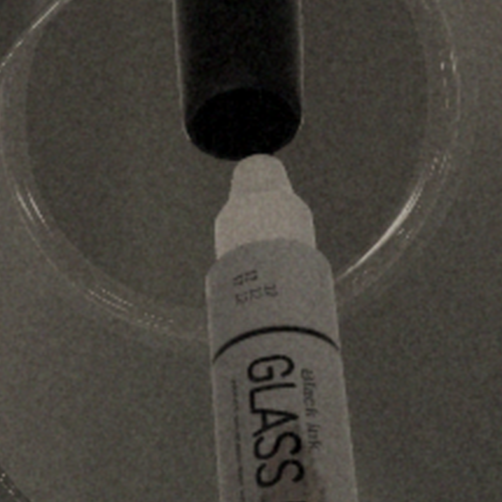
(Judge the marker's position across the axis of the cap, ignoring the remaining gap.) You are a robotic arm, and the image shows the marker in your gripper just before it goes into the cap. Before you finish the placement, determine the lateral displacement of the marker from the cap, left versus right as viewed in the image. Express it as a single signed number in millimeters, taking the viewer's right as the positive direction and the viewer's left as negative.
+1.5 mm

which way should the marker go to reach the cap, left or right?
left

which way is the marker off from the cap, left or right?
right
